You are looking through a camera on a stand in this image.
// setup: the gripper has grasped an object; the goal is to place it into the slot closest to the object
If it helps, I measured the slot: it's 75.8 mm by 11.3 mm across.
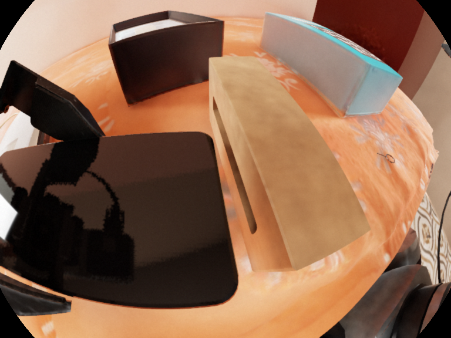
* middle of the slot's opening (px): (228, 150)
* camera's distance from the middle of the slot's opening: 8.0 cm
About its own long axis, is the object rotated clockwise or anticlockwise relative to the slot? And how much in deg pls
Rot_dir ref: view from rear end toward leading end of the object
anticlockwise, 6.1°
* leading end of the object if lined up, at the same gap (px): (211, 153)
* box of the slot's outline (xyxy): [213, 94, 258, 235]
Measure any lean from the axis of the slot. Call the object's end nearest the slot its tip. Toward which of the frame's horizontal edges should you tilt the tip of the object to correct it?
Toward the top edge
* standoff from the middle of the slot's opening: 8 mm
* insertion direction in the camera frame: [0.97, -0.17, 0.17]
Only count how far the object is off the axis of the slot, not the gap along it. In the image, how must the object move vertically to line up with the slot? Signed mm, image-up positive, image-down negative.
+19 mm
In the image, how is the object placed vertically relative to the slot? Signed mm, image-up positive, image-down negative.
-19 mm
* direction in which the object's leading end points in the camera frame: [0.98, -0.04, 0.20]
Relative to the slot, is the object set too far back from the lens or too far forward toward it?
Too far forward toward the lens, 13 mm.
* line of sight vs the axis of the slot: 78.2°
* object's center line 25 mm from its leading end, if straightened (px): (157, 211)
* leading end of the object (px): (223, 199)
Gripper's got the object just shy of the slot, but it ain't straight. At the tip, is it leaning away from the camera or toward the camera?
Away
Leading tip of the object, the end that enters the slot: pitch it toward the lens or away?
Toward the lens
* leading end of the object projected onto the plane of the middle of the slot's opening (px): (244, 195)
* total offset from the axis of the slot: 23 mm
